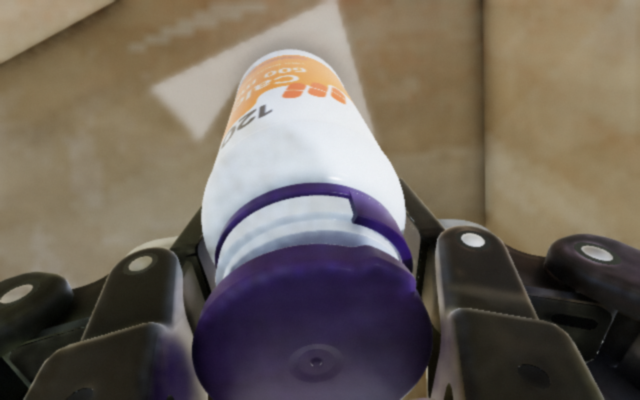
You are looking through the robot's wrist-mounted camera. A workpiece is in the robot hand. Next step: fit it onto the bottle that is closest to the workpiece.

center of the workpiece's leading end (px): (316, 335)
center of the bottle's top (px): (315, 296)
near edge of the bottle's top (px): (307, 231)
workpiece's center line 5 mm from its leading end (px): (318, 361)
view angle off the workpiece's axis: 50°
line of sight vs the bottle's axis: 57°
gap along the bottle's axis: 7.6 mm
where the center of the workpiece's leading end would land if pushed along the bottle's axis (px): (312, 296)

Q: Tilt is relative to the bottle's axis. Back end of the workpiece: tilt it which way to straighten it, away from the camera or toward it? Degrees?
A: Away from the camera, 14°

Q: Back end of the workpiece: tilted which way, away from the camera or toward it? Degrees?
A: Toward the camera, 14°

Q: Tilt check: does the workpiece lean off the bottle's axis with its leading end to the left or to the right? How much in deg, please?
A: 2° right

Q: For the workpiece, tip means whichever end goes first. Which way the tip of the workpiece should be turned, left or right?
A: It should be turned to the left.
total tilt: 14°
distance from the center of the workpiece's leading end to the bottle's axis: 0.7 mm
